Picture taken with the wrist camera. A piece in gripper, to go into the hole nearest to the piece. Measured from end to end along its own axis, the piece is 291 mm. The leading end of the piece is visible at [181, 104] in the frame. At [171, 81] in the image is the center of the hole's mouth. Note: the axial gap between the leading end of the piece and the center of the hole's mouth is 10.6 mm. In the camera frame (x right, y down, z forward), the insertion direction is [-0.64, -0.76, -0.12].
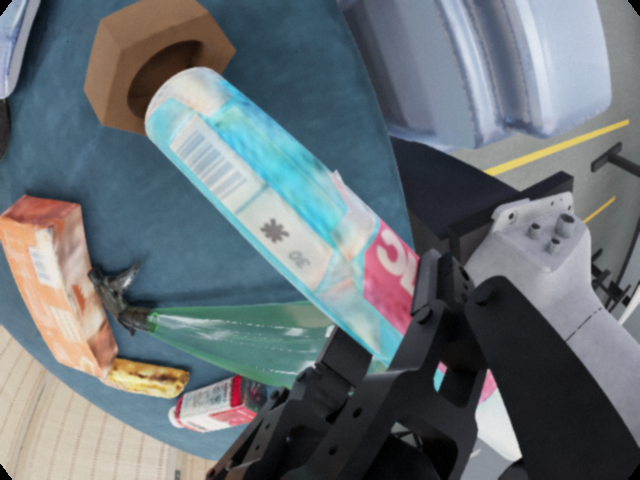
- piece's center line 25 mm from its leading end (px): [209, 131]
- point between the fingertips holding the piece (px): [396, 304]
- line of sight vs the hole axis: 50.5 degrees
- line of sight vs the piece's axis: 48.9 degrees
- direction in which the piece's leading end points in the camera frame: [-0.72, -0.69, 0.00]
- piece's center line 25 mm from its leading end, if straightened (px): [207, 136]
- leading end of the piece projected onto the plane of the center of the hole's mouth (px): [172, 92]
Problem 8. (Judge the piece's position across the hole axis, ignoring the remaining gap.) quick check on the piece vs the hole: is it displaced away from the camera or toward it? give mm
away from the camera, 7.8 mm
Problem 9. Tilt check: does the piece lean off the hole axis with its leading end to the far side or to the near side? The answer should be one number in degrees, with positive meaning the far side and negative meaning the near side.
6.9
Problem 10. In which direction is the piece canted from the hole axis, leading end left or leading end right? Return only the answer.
left
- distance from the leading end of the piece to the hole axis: 8.5 mm
